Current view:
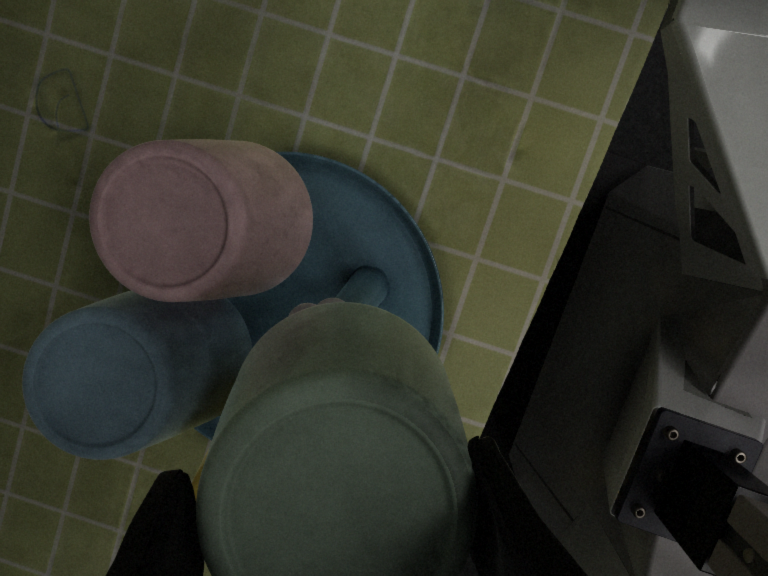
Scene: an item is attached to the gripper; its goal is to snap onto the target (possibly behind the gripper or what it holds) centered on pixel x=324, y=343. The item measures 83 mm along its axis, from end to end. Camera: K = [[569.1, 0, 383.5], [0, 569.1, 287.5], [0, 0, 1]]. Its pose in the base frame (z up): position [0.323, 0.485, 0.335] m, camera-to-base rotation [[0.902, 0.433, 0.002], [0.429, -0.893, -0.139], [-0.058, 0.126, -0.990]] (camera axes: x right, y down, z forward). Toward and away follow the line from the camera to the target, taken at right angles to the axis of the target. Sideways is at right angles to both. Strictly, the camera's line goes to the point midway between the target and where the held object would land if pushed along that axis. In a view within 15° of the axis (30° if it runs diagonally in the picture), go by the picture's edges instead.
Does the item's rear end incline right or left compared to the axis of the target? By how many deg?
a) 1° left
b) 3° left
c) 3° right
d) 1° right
c
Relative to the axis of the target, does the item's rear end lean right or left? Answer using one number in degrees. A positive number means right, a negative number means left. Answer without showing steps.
+3
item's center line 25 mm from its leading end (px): (342, 434)
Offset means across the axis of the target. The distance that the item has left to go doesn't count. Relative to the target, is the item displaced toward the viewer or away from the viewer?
Away from the viewer
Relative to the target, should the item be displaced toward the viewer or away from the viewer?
Toward the viewer
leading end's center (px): (343, 413)
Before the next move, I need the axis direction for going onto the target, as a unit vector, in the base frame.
[0.00, 0.00, -1.00]
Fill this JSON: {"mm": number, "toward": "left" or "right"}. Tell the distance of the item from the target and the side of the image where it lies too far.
{"mm": 17.2, "toward": "right"}
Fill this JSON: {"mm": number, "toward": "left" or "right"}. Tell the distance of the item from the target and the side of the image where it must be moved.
{"mm": 17.2, "toward": "left"}
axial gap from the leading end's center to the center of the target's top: 1.16 cm
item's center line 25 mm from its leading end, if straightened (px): (332, 441)
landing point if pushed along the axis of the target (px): (347, 402)
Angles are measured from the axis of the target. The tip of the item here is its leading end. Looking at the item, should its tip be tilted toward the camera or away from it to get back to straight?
toward
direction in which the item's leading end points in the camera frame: [-0.06, -0.03, 1.00]
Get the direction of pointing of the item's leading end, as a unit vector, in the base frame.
[-0.06, -0.13, -0.99]
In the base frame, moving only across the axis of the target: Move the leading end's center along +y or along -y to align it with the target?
+y
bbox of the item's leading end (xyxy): [232, 302, 452, 522]
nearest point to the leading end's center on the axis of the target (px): (318, 350)
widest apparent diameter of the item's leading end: 222 px
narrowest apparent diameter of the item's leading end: 219 px
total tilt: 8°
